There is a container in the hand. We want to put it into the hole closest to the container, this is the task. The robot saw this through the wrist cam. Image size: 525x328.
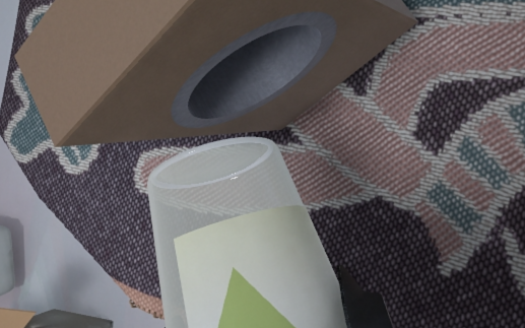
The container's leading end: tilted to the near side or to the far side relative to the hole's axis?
far side
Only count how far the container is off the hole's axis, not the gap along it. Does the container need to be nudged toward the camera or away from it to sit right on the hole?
Toward it
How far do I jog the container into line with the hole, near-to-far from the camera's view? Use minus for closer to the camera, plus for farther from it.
-12.5 mm
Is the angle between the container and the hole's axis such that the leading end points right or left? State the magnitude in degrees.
11 deg right
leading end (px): (210, 161)
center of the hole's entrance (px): (256, 75)
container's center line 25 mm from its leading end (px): (227, 218)
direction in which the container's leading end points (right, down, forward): [-0.30, -0.89, 0.34]
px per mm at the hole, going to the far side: 0.9
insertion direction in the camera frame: [-0.48, -0.83, 0.29]
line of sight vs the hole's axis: 69 deg
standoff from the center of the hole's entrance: 1.82 cm
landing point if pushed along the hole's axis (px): (190, 125)
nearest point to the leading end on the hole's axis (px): (278, 112)
